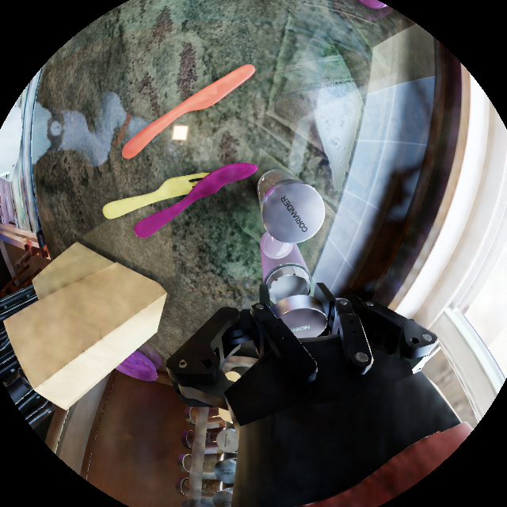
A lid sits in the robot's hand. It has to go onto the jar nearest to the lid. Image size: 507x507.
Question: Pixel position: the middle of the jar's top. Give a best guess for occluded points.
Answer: [289, 291]
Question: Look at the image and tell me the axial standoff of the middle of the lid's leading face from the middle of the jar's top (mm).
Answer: 25.8 mm
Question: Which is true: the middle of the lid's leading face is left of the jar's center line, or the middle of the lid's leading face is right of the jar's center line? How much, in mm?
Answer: Right, 0.1 mm
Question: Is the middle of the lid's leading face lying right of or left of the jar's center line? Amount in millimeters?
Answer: Right, 0.1 mm
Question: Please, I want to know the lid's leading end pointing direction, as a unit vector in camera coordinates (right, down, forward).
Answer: [0.00, -0.51, 0.86]
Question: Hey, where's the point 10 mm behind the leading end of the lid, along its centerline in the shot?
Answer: [297, 325]
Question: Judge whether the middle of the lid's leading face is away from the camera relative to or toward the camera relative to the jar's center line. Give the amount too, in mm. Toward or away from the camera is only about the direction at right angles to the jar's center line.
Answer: Away, 2.1 mm
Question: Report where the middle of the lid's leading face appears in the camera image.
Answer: [295, 315]
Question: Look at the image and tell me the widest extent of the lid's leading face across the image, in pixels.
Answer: 57 px
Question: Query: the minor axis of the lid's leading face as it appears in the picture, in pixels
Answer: 36 px
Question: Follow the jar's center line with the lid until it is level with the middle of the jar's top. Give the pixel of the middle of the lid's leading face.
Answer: [290, 293]
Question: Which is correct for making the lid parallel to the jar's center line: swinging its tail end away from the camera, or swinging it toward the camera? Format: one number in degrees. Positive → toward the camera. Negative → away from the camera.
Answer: 0
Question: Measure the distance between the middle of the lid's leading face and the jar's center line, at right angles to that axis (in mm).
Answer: 2.1 mm
